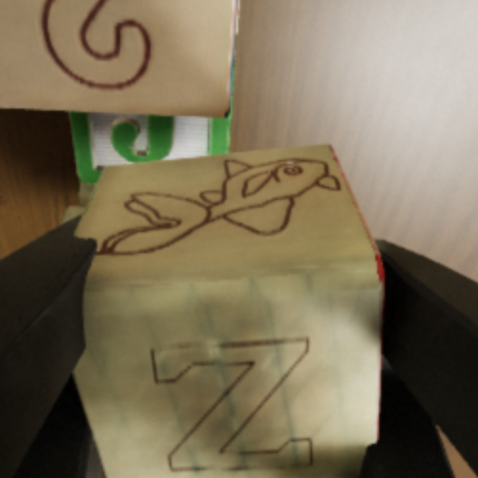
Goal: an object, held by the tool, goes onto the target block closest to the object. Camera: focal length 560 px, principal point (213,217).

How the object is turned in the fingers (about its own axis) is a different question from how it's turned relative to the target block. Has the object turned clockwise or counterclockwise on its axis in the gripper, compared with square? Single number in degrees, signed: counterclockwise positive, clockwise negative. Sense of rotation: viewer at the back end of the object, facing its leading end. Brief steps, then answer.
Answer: Across its leading end, its midline runs from (126,252) to (331,234)
Square in the fingers, that would run from (124,238) to (330,248)
So it's rolled about 9° counterclockwise
=> +9

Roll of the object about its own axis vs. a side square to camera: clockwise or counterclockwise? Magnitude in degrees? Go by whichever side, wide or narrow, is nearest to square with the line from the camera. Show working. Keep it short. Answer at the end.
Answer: Across its leading end, its midline runs from (126,252) to (331,234)
Square to the camera, that would run from (125,244) to (330,242)
So it's rolled about 5° counterclockwise
=> 5 degrees counterclockwise

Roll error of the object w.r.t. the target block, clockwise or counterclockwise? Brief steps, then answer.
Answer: Across its leading end, its midline runs from (126,252) to (331,234)
Matched to the target block, that would run from (124,238) to (330,249)
So it's rolled about 9° counterclockwise
=> Counterclockwise

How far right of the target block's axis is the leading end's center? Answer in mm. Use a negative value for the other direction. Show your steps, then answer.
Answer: Leading end at (227,243), target block at (149,123)
Gap along the axis ≈ 30.6 mm
Pushed straight on, it lands at (228,135)
Its miss has a component of 79.0 px right
Scale that way ≈ 5.34 px/mm
Offset = 79.0 / 5.34 = 14.8 mm
=> +14.8

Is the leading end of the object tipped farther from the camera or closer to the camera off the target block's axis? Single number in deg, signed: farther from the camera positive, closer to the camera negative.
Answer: +10

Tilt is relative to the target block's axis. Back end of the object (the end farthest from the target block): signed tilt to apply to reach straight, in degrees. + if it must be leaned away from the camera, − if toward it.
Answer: 10°

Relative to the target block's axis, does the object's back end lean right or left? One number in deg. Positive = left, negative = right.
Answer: +1

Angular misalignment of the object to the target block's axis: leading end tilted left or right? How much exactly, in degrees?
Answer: 1 degree right
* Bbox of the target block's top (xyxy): [57, 40, 237, 192]
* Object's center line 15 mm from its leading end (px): (228,308)
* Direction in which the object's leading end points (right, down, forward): [0.02, -0.49, 0.87]
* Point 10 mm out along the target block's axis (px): (143,153)
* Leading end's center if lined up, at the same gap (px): (126,230)
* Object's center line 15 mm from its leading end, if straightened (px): (227,323)
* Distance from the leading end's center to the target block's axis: 14.8 mm
